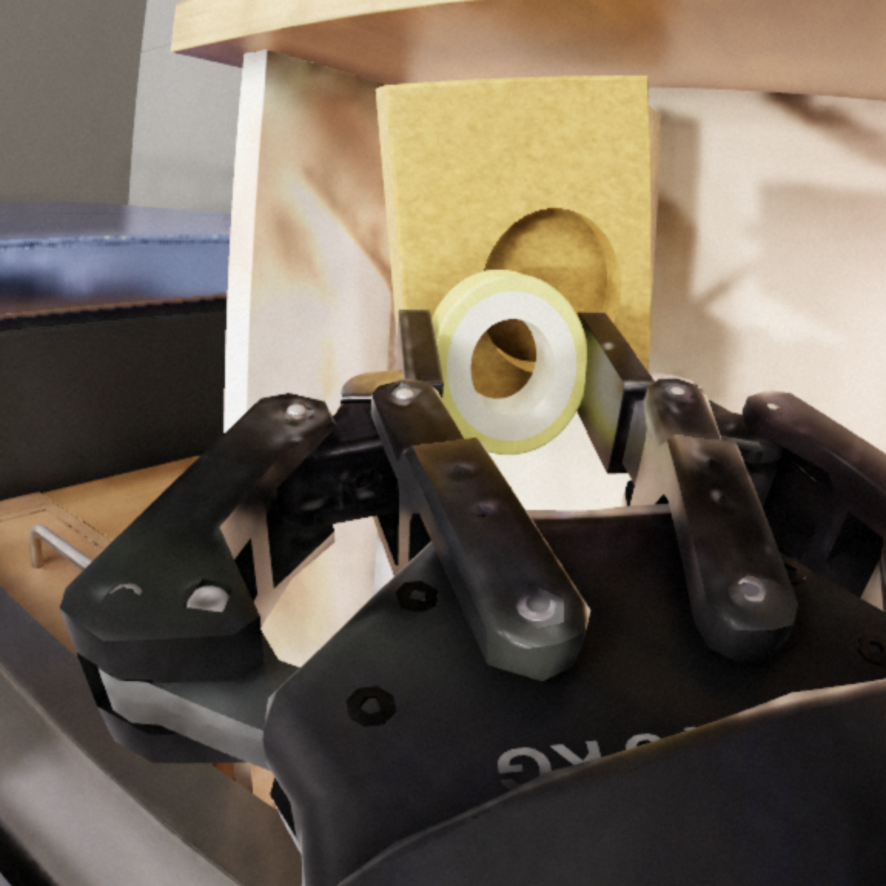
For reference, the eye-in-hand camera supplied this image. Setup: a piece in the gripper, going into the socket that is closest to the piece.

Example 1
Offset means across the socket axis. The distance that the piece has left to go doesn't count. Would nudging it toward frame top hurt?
No

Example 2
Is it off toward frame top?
No

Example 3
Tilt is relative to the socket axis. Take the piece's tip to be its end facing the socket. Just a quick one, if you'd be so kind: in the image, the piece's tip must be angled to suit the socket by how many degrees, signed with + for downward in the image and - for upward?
-8°

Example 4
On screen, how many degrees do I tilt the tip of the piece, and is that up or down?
8°, up

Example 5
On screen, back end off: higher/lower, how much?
Higher, 8°

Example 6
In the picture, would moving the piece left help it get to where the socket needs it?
No

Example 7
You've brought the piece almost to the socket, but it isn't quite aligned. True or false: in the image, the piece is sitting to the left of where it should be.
True

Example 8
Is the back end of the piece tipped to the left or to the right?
left
